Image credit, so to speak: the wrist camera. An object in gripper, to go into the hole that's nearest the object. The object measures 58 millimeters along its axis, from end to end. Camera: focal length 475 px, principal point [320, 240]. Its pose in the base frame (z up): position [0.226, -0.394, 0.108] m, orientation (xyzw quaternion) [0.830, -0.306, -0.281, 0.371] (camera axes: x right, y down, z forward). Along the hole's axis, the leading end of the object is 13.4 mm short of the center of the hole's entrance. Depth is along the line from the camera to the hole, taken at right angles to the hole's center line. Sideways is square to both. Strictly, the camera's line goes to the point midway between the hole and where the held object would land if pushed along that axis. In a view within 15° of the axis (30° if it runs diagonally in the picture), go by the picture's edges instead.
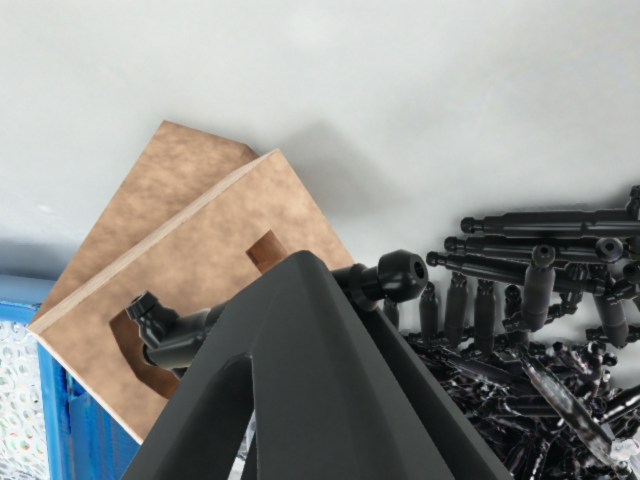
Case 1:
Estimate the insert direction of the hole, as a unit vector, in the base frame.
[-0.97, 0.00, -0.23]

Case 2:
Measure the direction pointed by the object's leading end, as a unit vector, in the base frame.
[-0.99, 0.09, 0.06]

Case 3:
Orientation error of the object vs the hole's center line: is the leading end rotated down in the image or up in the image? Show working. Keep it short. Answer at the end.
Leading end at [150, 352]
50 mm back along its center line: [362, 287]
If it were straight, that would be at [296, 394]
The difference has a component of 126.6 px up in the image
At about 9.14 px/mm, that's 126.6 / 9.14 = 13.9 mm
Its back end leans asin(13.9 / 50) = 16° that way, so its leading end points down in the image
Final answer: down

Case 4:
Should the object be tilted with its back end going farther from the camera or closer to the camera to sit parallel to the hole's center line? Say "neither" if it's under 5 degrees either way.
closer

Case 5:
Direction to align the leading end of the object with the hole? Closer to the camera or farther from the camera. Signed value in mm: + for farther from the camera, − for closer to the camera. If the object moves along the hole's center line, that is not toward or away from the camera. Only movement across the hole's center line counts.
6.8

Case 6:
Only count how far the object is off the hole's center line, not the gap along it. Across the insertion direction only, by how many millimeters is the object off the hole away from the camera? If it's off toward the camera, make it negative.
-6.8 mm
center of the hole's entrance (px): [162, 355]
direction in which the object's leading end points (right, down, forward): [-0.73, 0.30, 0.61]
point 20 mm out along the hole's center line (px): [197, 365]
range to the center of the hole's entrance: 11.1 cm
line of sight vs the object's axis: 30 degrees
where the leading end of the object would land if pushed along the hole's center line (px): [131, 346]
